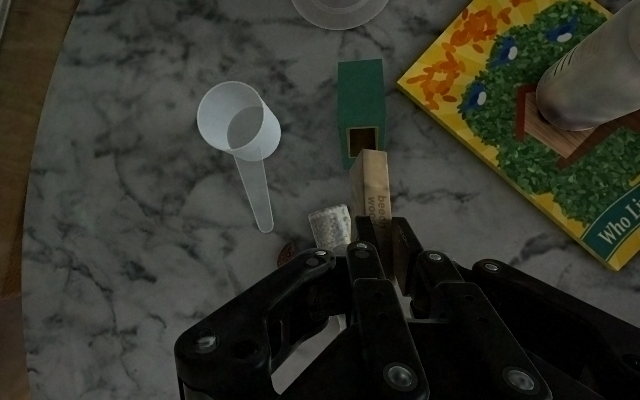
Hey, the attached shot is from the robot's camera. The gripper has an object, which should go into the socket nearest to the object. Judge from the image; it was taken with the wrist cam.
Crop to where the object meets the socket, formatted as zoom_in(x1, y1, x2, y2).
zoom_in(250, 110, 420, 280)
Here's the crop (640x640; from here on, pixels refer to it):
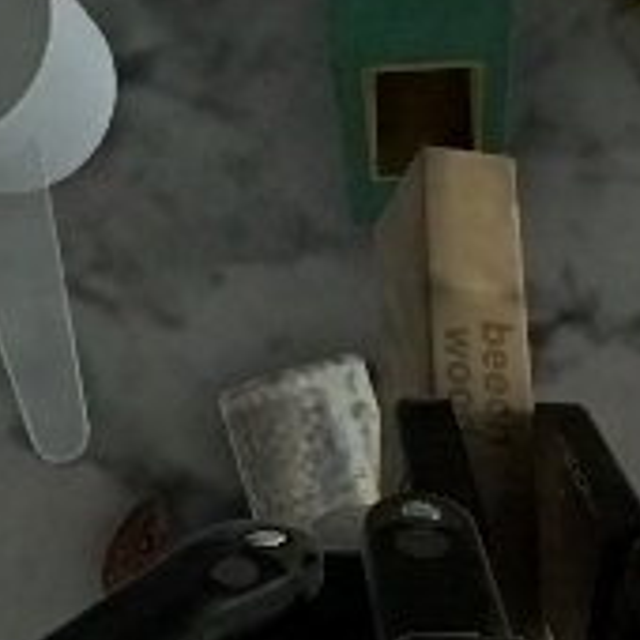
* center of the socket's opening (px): [423, 125]
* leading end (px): [440, 192]
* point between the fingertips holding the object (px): [479, 465]
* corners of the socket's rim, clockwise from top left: [367, 73], [477, 66], [474, 172], [376, 176]
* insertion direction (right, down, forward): [0.03, -0.88, 0.47]
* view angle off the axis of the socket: 52.1°
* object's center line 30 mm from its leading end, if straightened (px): [447, 364]
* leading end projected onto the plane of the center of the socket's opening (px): [437, 108]

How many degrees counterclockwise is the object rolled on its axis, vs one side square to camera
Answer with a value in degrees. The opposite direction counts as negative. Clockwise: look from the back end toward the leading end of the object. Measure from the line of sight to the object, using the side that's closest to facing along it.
-20.4

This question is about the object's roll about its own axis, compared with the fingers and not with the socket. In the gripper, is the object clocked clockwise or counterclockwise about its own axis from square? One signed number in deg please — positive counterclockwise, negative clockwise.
-10.3

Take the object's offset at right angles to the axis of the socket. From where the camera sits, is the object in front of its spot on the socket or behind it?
in front

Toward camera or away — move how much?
4 mm away from the camera.

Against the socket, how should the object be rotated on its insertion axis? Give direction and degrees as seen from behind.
Anticlockwise 19.3°

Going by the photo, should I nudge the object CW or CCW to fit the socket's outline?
Nudge it 19.3° CCW.

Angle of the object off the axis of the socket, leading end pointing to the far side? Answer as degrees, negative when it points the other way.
-3.8

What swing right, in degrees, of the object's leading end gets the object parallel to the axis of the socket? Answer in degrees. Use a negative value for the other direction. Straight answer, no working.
+0.4
